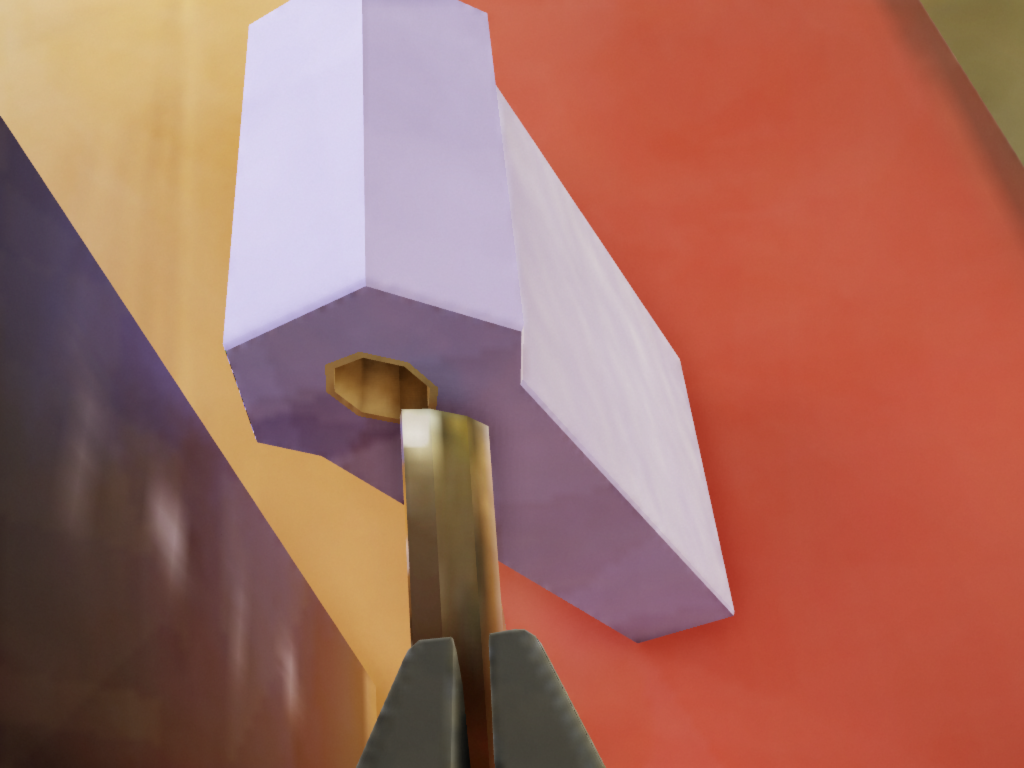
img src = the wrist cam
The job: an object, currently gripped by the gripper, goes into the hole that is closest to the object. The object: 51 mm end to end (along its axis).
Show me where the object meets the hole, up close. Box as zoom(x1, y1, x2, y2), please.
zoom(220, 230, 640, 650)
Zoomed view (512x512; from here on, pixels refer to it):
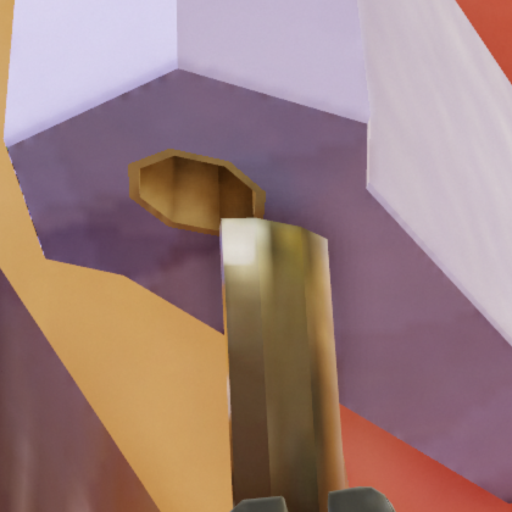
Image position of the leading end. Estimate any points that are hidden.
(272, 225)
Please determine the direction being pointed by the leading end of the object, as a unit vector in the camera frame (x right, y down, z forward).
[-0.08, -0.95, 0.29]
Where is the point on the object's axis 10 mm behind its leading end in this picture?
(281, 366)
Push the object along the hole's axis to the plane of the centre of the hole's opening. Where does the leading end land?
(270, 191)
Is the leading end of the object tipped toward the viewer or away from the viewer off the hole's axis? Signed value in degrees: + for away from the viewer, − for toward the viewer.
-18.4
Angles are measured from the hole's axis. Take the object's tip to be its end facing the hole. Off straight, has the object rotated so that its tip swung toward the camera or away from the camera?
Toward the camera
